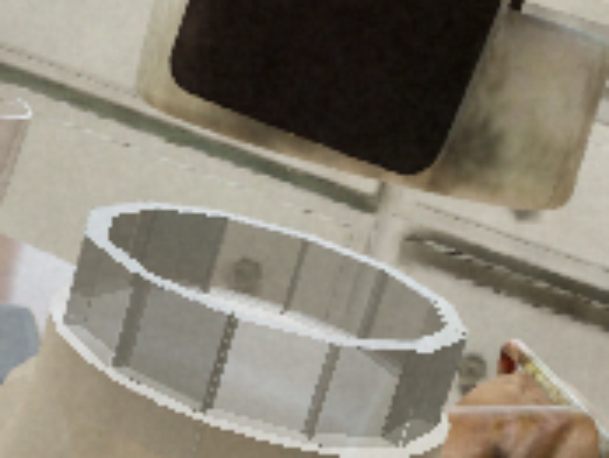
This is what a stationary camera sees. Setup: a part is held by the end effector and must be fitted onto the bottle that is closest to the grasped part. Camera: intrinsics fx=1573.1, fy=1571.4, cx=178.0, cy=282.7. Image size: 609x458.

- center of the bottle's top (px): (276, 270)
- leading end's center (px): (345, 150)
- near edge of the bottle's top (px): (257, 323)
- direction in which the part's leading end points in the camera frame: [-0.24, 0.95, 0.19]
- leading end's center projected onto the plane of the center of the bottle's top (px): (310, 263)
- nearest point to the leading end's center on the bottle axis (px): (311, 152)

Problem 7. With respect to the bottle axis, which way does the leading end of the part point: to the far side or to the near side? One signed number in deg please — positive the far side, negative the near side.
-5

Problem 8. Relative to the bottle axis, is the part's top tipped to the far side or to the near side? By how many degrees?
5° to the far side

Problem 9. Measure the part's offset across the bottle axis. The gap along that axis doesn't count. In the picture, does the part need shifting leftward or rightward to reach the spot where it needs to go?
It needs shifting leftward.

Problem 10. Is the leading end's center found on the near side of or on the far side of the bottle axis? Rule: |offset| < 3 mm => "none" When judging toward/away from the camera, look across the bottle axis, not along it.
far side

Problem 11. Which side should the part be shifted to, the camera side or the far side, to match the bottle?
The camera side, 6.1 mm.

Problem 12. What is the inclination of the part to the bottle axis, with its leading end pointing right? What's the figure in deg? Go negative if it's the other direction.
2
